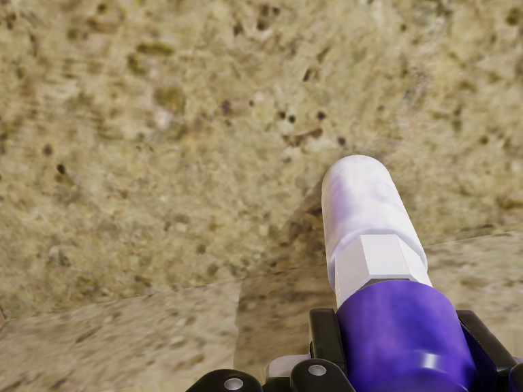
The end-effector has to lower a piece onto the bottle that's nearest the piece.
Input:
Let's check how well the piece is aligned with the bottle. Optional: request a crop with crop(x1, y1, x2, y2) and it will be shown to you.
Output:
crop(310, 192, 510, 392)
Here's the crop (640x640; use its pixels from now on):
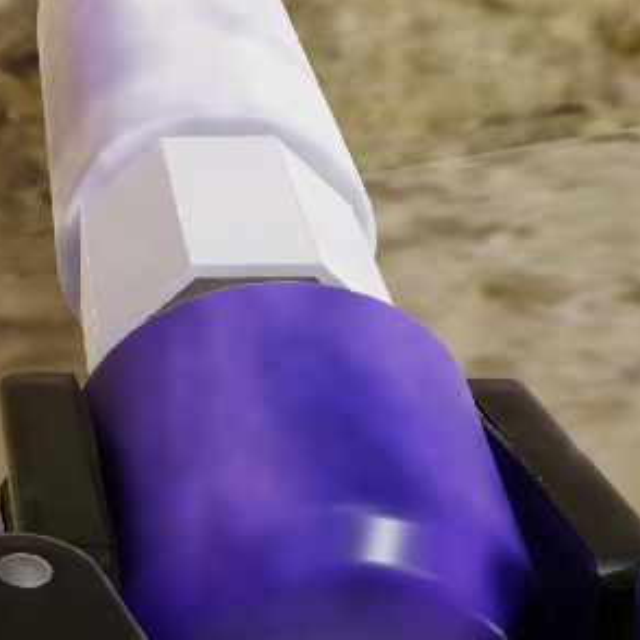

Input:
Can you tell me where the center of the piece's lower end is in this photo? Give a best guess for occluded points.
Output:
x=264, y=422

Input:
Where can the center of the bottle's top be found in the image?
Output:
x=251, y=394

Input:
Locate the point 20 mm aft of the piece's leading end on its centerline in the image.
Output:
x=306, y=599

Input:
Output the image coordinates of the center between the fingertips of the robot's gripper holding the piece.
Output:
x=252, y=459

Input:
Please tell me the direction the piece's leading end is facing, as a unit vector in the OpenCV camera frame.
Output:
[0.03, -0.53, 0.85]

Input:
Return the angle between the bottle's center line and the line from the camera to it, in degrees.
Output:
35°

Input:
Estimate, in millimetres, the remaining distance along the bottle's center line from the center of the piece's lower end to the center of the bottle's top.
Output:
7.1 mm

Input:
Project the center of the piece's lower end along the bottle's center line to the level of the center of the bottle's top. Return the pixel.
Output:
x=252, y=378

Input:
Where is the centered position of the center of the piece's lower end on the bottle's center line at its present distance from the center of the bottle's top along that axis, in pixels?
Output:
x=263, y=438

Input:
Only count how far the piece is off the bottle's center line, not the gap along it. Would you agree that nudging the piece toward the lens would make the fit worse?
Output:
Yes

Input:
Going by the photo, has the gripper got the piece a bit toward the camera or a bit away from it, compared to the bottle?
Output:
A bit toward the camera, 1.8 mm.

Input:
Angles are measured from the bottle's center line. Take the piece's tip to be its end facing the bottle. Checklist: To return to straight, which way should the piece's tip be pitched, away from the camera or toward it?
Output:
The tip should be pitched 10° away from the camera.
